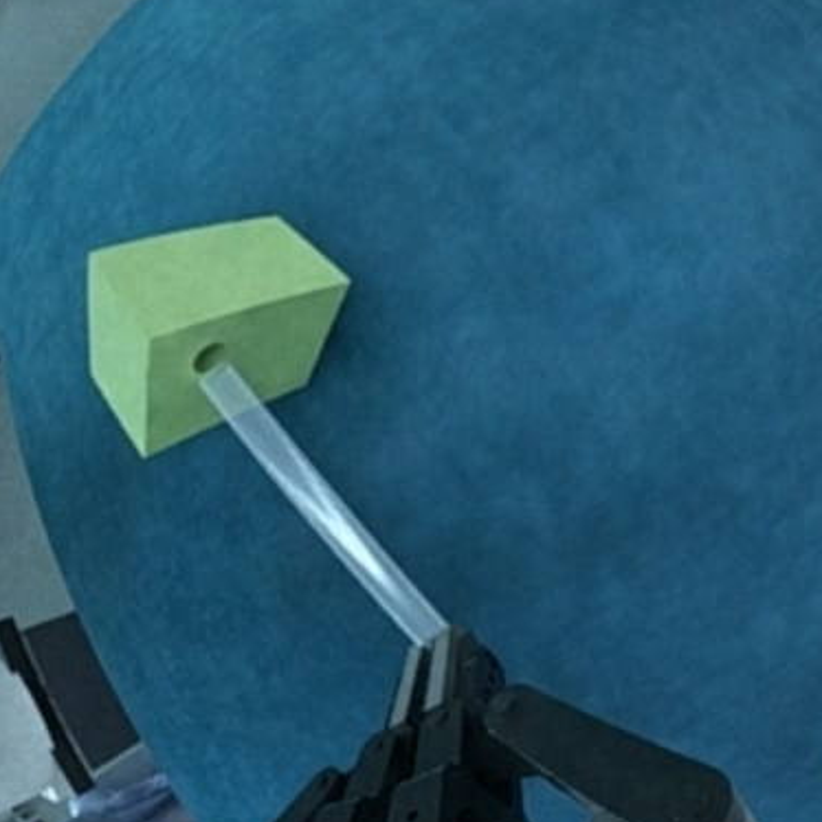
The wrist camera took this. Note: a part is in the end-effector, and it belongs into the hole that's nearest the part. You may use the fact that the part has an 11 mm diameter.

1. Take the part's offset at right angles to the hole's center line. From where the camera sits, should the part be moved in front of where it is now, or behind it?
in front
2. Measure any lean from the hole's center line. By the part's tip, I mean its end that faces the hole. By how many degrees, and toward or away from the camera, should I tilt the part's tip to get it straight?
14 degrees, away from the camera.
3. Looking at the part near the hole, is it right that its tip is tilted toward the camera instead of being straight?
Yes
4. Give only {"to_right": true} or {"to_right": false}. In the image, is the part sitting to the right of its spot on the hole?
{"to_right": false}
